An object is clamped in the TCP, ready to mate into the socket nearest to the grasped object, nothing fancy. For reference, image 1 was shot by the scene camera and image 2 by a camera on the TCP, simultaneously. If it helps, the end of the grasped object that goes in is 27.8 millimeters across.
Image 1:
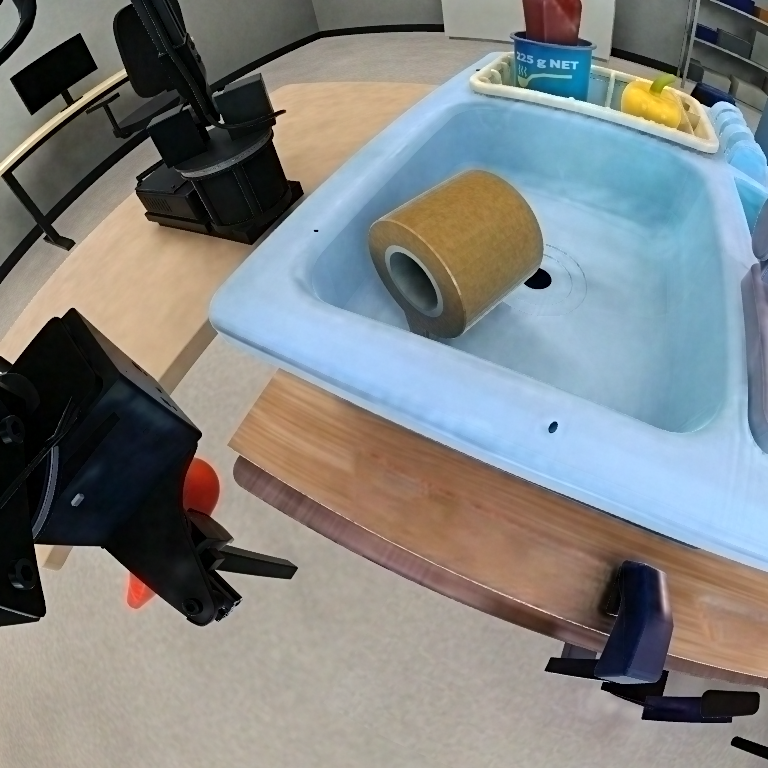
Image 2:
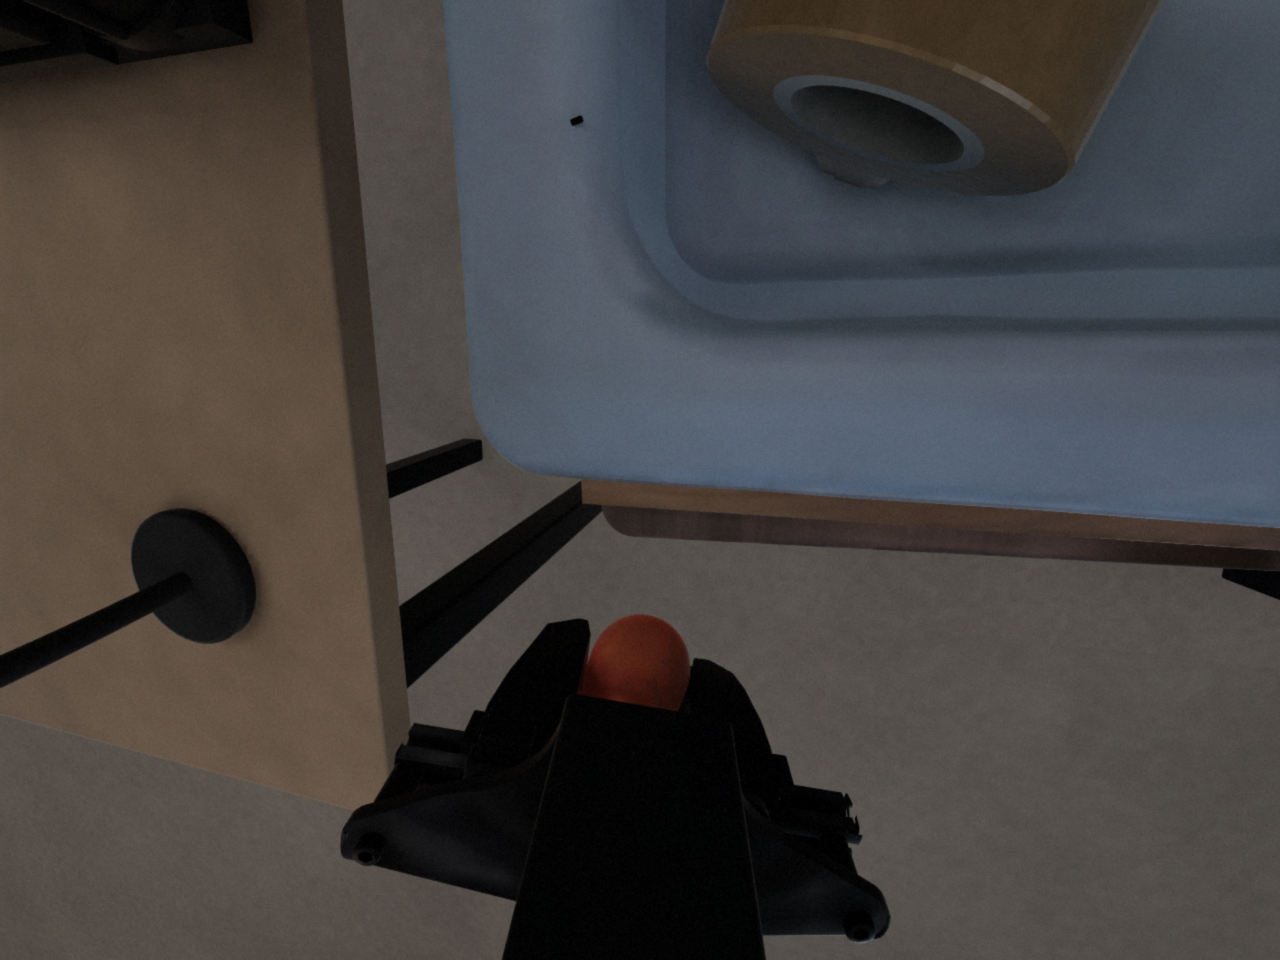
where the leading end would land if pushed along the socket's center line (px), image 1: (412, 299)
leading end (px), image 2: (647, 641)
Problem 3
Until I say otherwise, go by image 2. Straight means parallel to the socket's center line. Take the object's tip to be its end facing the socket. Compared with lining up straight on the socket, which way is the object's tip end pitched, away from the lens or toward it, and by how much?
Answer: Toward the lens, 26.8°
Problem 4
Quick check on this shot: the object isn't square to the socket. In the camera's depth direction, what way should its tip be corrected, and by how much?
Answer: Away from the camera, 26.8°
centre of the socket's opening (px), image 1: (412, 282)
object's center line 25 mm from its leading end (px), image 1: (179, 507)
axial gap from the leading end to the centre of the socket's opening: 112.9 mm
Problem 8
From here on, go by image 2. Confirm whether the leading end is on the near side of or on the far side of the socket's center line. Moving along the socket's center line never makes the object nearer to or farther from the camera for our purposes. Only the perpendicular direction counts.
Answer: far side
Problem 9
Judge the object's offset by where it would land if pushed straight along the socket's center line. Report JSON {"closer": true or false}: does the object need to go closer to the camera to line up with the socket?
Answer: {"closer": true}
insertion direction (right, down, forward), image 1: [0.76, -0.62, 0.22]
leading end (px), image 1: (200, 466)
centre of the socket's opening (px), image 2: (874, 128)
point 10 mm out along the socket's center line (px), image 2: (846, 192)
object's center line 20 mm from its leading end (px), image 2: (635, 678)
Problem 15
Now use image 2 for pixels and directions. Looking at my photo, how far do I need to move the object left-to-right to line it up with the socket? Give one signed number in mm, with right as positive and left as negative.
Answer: +1.4 mm
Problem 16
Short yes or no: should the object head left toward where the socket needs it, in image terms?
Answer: No
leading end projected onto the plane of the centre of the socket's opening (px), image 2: (857, 145)
